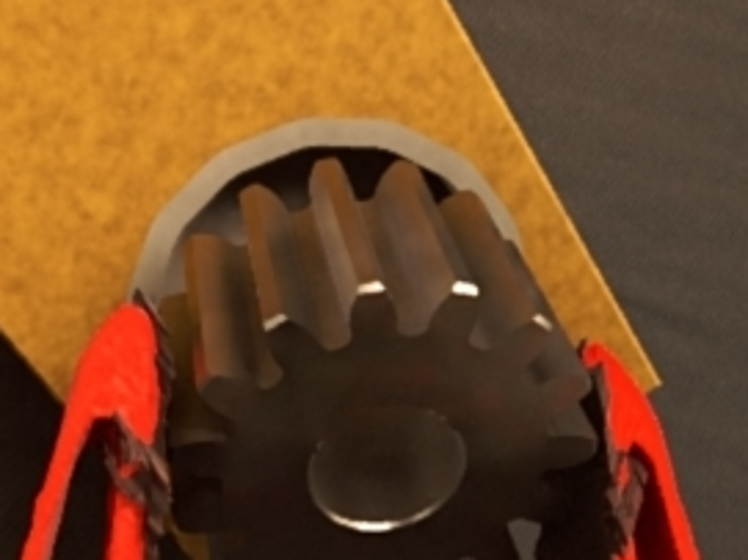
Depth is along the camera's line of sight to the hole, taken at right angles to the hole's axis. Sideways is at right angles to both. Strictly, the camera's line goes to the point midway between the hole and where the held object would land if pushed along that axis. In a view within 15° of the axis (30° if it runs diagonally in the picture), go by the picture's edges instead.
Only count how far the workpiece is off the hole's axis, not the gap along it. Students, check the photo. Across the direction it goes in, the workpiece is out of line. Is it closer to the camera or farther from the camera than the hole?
Closer

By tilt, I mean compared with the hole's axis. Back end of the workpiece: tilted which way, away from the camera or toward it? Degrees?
Away from the camera, 11°

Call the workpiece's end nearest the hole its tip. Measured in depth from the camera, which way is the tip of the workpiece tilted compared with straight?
Toward the camera

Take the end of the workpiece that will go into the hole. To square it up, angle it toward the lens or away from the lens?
Away from the lens

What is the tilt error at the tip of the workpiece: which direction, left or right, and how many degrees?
Right, 7°

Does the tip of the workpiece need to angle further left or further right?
Further left
